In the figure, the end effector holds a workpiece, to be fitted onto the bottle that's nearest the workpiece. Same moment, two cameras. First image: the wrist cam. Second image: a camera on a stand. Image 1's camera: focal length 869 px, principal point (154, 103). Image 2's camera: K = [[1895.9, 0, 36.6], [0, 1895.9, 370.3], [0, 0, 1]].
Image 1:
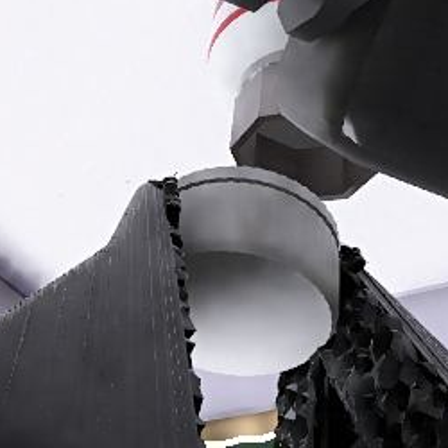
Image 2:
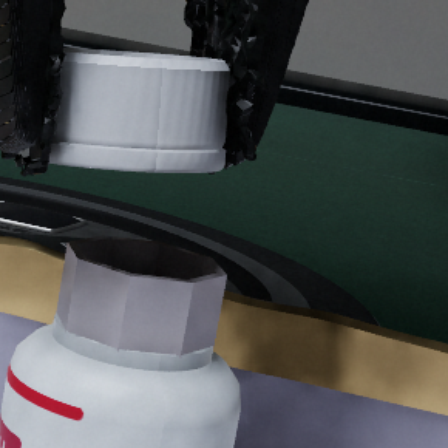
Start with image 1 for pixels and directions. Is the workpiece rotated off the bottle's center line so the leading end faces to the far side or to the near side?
Far side
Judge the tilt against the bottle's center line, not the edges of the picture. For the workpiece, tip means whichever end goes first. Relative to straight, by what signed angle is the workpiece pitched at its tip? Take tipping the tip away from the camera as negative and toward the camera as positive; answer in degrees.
-8°
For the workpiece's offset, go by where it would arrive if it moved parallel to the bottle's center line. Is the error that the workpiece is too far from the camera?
Yes
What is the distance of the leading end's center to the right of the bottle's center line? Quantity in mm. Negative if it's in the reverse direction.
-9
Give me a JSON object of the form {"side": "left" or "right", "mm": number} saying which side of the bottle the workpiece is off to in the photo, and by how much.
{"side": "left", "mm": 9}
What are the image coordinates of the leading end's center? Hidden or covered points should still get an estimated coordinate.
(239, 236)
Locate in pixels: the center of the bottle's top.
(305, 159)
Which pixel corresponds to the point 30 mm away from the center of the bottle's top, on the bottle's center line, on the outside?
(299, 325)
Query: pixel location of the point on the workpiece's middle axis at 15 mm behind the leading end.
(232, 315)
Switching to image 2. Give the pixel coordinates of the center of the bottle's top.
(146, 258)
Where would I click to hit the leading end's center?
(120, 161)
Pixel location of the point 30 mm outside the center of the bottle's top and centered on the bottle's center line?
(181, 59)
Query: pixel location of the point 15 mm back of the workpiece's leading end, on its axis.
(127, 56)
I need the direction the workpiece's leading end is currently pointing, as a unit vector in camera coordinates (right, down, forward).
[-0.06, 0.98, 0.19]
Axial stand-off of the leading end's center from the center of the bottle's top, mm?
15 mm
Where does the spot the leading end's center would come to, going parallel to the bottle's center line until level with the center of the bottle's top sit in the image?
(103, 262)
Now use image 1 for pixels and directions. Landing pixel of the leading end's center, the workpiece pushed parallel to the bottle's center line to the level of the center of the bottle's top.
(246, 160)
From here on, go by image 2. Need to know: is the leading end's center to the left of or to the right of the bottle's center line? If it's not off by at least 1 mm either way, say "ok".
Left
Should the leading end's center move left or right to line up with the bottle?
Right
